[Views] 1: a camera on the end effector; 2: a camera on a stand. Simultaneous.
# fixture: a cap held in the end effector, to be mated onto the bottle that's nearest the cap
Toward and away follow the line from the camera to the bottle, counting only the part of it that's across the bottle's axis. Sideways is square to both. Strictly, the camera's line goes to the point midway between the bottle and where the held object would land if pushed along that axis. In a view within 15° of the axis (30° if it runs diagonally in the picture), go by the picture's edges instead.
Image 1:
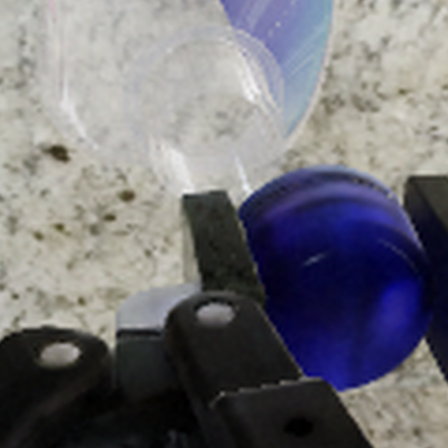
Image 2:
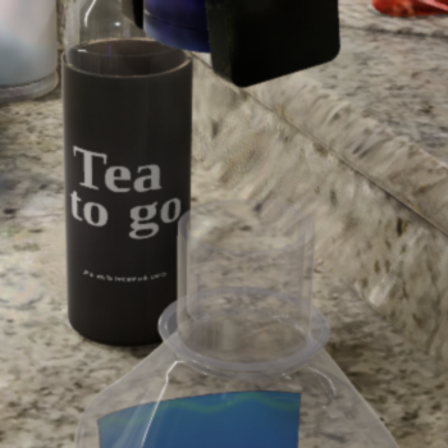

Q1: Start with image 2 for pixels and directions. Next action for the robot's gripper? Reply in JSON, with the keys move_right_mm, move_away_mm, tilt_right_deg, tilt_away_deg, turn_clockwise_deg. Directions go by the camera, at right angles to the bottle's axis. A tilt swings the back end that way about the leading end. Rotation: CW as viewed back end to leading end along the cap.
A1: {"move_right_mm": 4.4, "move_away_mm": -9.9, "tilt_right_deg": 0, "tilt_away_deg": 1, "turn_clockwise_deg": 0}

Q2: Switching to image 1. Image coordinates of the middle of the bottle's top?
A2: (218, 147)

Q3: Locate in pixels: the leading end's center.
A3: (316, 249)

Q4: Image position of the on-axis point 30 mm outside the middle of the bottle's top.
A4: (244, 234)

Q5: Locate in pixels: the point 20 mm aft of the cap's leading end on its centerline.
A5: (343, 324)

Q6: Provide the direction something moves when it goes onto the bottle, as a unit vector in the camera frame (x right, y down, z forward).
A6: [-0.05, -0.46, 0.89]

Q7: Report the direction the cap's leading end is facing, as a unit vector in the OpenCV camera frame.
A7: [-0.05, -0.46, 0.89]

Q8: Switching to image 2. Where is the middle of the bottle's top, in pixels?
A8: (246, 225)

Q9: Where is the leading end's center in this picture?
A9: (228, 28)

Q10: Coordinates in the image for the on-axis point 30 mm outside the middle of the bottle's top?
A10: (252, 68)

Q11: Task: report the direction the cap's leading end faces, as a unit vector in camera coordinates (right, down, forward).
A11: [0.01, 0.89, 0.45]

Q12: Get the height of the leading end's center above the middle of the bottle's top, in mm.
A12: 34.3 mm

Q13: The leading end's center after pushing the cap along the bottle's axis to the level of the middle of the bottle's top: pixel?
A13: (223, 203)

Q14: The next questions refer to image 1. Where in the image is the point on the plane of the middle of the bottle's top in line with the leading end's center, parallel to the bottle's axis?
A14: (276, 149)

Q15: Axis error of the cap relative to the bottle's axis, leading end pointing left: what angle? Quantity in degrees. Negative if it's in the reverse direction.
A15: -0.4

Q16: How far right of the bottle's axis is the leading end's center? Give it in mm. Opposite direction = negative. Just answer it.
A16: 9.9

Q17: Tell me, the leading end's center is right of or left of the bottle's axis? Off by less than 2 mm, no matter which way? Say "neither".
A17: right
